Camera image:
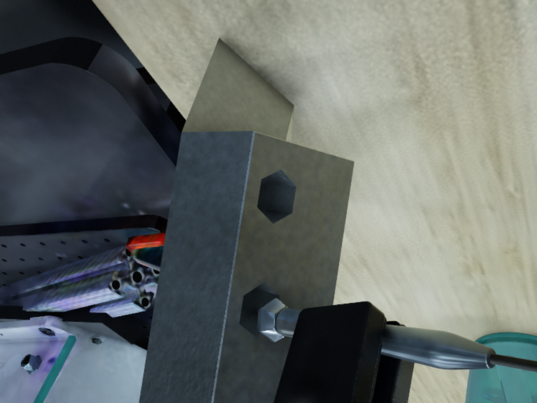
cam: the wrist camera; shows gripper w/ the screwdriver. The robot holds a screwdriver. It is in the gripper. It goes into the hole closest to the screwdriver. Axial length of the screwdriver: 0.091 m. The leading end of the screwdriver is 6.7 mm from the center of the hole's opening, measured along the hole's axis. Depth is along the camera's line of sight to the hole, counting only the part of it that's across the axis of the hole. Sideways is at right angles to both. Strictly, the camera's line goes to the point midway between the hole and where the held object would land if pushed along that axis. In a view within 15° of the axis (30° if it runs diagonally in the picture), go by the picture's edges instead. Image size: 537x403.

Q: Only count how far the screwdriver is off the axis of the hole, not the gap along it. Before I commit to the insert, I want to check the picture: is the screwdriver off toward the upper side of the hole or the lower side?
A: It's off toward the lower side in the picture.
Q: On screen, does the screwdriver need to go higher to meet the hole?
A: Yes
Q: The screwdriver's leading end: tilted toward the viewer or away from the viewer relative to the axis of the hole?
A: away
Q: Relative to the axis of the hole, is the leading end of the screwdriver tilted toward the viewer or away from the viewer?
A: away
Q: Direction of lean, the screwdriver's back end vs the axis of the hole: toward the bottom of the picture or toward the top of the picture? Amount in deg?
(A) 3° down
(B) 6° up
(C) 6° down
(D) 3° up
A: B
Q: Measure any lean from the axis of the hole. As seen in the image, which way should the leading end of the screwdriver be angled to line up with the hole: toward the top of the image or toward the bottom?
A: top
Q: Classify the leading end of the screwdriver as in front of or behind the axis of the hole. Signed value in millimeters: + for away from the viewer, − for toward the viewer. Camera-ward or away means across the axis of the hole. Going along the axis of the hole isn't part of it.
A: -2
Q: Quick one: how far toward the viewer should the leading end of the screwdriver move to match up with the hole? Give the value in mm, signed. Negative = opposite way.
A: -2
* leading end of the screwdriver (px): (268, 318)
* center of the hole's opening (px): (260, 309)
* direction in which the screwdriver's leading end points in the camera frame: [-0.62, 0.06, 0.78]
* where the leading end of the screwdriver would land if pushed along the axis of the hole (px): (253, 313)
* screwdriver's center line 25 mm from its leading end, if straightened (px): (335, 343)
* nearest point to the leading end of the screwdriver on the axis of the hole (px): (275, 314)
